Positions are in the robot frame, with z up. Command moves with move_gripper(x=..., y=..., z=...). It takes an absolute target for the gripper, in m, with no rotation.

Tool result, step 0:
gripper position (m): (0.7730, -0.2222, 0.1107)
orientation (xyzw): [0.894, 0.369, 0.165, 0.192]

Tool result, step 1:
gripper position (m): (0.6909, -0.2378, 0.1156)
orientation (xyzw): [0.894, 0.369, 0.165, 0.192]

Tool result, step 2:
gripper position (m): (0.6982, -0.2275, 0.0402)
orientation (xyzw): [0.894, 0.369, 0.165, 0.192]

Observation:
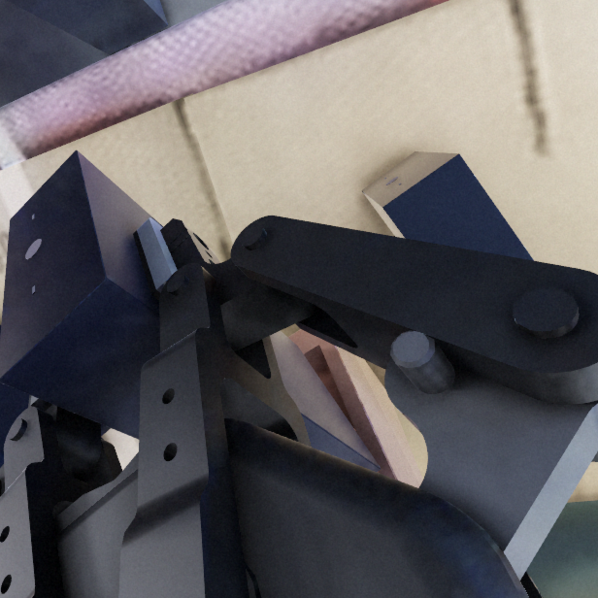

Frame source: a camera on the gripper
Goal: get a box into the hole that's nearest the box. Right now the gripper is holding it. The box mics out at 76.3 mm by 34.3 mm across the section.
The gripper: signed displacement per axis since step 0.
(-0.0748, -0.0053, -0.0705)

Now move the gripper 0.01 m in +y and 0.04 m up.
move_gripper(x=0.6982, y=-0.2175, z=0.0802)
